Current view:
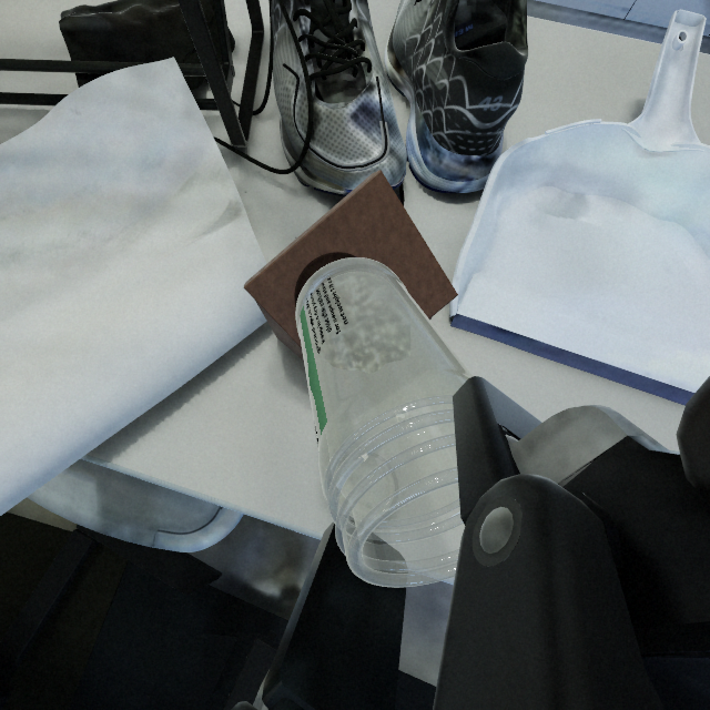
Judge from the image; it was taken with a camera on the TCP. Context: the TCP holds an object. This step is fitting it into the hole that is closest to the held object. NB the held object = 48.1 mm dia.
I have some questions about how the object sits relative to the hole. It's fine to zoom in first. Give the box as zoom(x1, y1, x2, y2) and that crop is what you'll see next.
zoom(180, 130, 600, 550)
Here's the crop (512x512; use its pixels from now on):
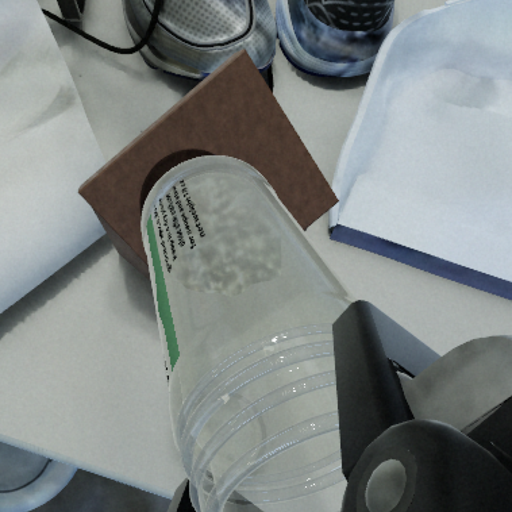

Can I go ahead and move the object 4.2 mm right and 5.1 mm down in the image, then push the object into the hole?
No. Swing the object's back end 14° up in the image, pivoting on its leading end. Then make that move, and guide it straight in.
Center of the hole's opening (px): [192, 203]
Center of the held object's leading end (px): [209, 219]
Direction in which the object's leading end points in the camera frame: [-0.21, -0.57, 0.80]
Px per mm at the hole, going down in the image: 2.1
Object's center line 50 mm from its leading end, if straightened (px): [254, 267]
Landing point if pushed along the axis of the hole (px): [183, 192]
